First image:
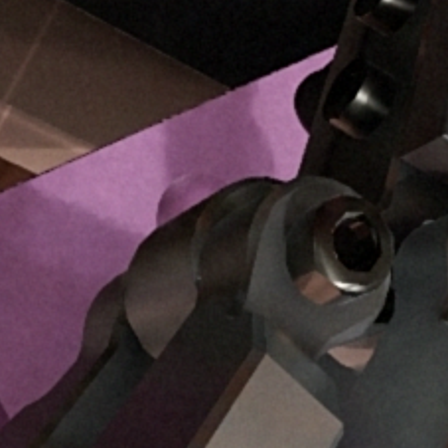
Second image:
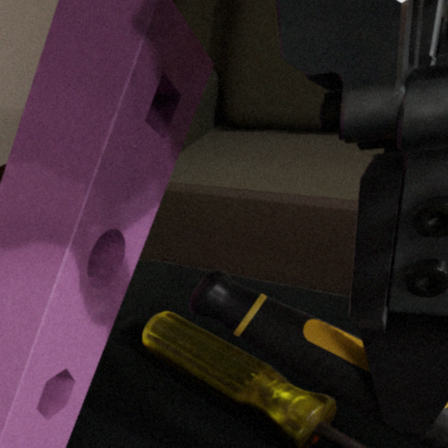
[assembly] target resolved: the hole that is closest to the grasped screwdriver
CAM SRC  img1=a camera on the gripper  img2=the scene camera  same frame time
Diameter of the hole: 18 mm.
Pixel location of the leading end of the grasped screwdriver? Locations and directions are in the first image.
(325, 130)
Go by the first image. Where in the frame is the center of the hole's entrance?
(210, 232)
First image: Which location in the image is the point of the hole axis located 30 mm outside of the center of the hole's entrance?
(357, 146)
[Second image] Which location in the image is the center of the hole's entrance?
(106, 259)
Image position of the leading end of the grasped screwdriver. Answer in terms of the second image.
(198, 287)
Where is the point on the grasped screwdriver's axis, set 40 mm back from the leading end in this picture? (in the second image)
(353, 372)
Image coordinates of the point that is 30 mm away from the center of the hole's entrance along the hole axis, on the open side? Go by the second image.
(202, 289)
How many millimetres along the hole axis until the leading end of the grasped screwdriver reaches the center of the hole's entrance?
27.2 mm
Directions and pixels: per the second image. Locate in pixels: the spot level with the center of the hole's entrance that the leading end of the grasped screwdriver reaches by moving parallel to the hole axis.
(114, 260)
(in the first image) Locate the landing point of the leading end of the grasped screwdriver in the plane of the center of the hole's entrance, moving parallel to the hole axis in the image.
(194, 210)
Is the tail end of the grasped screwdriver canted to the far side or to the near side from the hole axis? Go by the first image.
Far side
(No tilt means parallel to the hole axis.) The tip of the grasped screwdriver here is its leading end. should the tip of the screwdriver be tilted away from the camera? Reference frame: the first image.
yes
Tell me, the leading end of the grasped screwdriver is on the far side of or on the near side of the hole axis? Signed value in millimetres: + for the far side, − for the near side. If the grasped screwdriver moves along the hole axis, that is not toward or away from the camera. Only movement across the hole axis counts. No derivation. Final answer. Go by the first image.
-0.5
